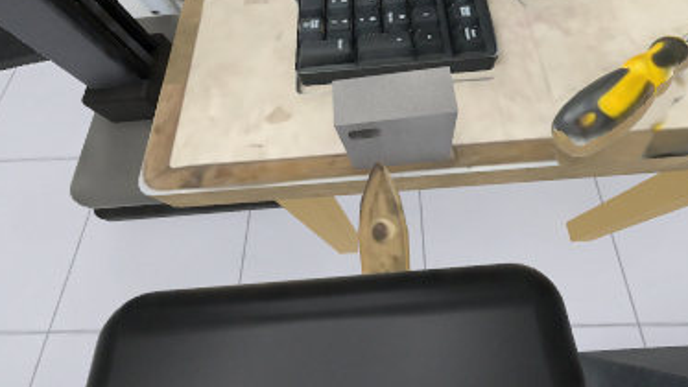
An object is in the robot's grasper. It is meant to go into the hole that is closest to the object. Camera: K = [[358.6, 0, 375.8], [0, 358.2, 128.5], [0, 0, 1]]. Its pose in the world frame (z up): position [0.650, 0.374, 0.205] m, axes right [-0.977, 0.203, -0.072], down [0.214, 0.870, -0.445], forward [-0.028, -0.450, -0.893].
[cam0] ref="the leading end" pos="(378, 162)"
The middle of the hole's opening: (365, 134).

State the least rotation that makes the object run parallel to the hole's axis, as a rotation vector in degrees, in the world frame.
[4, -1, 1]

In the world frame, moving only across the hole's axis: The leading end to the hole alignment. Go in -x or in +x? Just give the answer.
+x

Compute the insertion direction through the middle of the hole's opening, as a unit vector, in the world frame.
[-0.13, -0.99, 0.00]

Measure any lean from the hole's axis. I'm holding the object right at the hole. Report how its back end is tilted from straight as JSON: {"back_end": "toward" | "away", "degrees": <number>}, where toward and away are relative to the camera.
{"back_end": "away", "degrees": 4}

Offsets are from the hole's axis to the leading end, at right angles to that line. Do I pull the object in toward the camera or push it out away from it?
Pull it in toward the camera, 8.9 mm.

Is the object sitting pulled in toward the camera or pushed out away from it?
Pushed out away from the camera, 8.9 mm.

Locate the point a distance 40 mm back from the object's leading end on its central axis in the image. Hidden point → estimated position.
(384, 248)

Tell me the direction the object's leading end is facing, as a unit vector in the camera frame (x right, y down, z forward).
[-0.07, -0.92, 0.38]

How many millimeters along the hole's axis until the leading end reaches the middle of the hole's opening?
11.7 mm

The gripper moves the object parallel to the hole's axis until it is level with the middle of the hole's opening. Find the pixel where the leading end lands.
(376, 141)
